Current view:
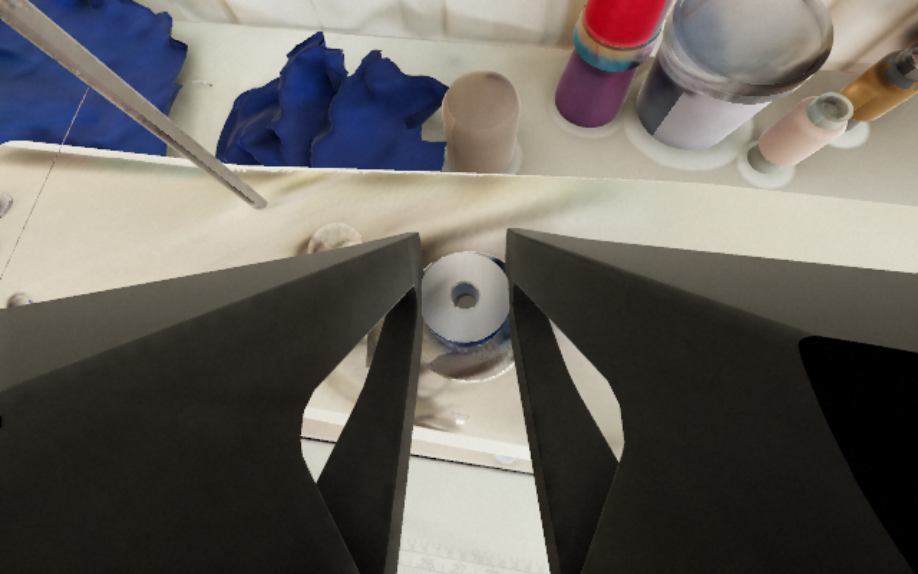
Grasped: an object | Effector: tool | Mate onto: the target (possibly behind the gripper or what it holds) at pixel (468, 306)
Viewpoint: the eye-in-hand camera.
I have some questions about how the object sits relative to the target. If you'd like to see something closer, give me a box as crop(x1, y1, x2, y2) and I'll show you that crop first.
crop(390, 220, 540, 370)
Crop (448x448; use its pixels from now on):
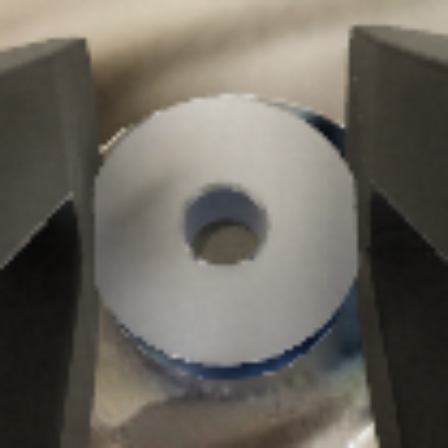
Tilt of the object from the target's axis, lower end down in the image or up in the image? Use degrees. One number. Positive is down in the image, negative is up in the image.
4
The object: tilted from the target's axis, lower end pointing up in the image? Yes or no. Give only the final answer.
No
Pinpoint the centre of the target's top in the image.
(234, 259)
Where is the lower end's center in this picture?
(226, 254)
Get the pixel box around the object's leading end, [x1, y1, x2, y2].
[99, 136, 353, 380]
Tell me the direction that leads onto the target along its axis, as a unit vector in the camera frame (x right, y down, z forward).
[0.04, 0.23, 0.97]
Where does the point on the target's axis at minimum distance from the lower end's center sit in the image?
(234, 256)
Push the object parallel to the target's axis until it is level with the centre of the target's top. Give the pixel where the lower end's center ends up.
(226, 257)
